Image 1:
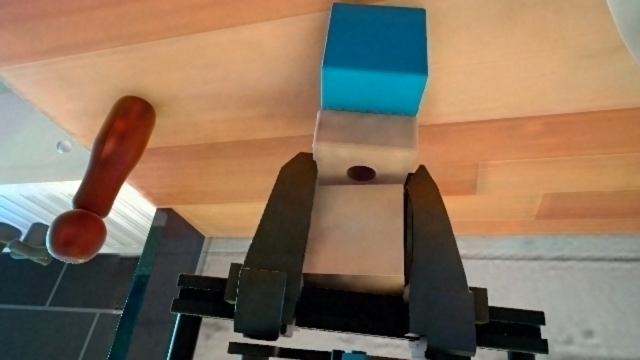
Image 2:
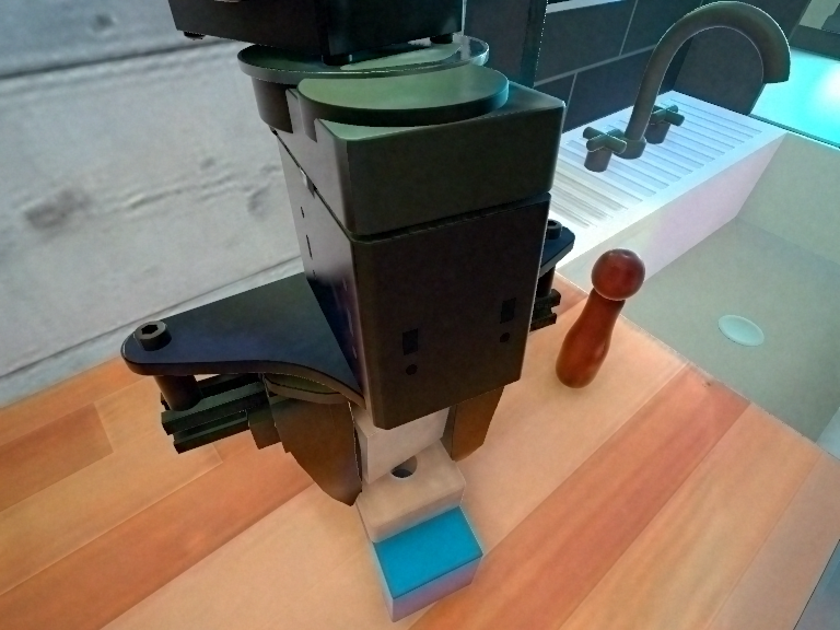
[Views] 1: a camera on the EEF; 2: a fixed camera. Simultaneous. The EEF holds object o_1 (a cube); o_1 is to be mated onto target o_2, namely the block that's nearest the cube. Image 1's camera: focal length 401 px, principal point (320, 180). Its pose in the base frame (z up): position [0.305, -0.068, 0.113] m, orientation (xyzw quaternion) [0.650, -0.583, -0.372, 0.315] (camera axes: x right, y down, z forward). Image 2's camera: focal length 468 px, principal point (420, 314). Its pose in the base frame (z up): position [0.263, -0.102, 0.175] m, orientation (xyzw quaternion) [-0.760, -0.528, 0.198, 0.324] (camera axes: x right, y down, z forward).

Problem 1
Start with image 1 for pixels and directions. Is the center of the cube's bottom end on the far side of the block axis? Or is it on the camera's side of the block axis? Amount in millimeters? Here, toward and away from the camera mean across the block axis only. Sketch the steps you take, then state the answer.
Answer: Image 1: leading end at (358, 210), block at (361, 176)
Image 2: leading end at (385, 419), block at (401, 460)
Let g be the gap along the axis, d the offset away from image 1's camera, and s the offset to the right in image 1
s ≈ -0.1 mm
In image 1 it looks 11.3 mm out along the axis: 0.84 g + 0.54 d = 11.3
In image 2 it looks 12.1 mm out along the axis: 0.46 g + 0.8 d - 0.4 s = 12.1
Solving: g = 6.0 mm, d = 11.6 mm
=> far side, 11.6 mm
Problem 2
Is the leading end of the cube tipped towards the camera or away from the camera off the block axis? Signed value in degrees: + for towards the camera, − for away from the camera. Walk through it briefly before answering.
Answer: Leading end at (358, 210)
20 mm back along its center line: (354, 267)
If it were straight, that would be at (354, 268)
The difference has a component of 1.7 px towards the camera
At about 1.16 px/mm, that's 1.7 / 1.16 = 1.5 mm
Its back end leans asin(1.5 / 20) = 4° that way, so its leading end points away from the camera
=> -4
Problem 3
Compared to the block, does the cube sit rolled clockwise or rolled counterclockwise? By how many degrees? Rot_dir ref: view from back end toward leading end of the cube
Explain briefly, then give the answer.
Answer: Across its leading end, its midline runs from (314, 210) to (404, 210)
Matched to the block, that would run from (313, 205) to (403, 214)
So it's rolled about 11° counterclockwise
=> counterclockwise, 11°
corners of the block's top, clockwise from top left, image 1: (311, 143), (420, 152), (402, 203), (314, 194)
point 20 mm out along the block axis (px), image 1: (357, 234)
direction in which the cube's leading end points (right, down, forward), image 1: [0.12, -0.80, 0.58]
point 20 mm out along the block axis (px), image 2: (402, 425)
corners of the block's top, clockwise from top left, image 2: (337, 438), (426, 405), (469, 484), (370, 528)
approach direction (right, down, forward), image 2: [-0.04, 0.70, 0.71]
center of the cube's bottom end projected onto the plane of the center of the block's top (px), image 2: (385, 429)
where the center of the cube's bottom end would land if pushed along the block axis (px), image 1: (359, 194)
